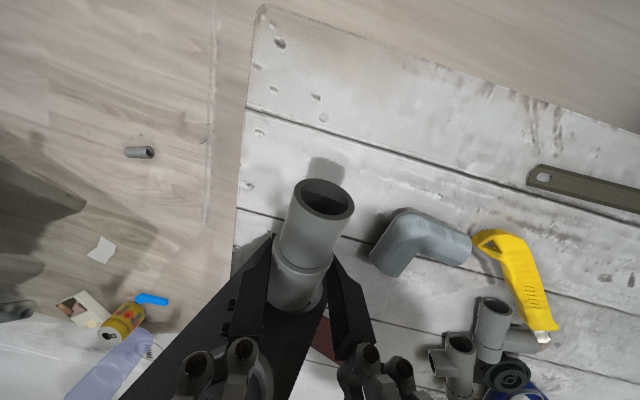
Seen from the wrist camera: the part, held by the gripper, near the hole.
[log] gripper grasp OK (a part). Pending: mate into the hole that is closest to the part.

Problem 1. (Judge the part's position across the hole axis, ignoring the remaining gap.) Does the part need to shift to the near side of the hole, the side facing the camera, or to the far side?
far
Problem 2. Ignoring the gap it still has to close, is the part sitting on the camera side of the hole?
Yes
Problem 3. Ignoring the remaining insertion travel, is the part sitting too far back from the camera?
No.
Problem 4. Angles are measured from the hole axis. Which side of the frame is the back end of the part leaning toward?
Right
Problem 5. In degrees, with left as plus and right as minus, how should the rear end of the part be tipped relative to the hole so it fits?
+2°
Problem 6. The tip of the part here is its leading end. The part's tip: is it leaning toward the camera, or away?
away
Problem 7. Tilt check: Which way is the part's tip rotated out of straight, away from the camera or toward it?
The tip is rotated 2° away from the camera.
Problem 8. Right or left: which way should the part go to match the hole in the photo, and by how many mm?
Right, 3 mm
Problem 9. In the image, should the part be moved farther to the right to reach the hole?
Yes
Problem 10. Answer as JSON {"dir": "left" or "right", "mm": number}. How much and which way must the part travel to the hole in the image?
{"dir": "right", "mm": 3}
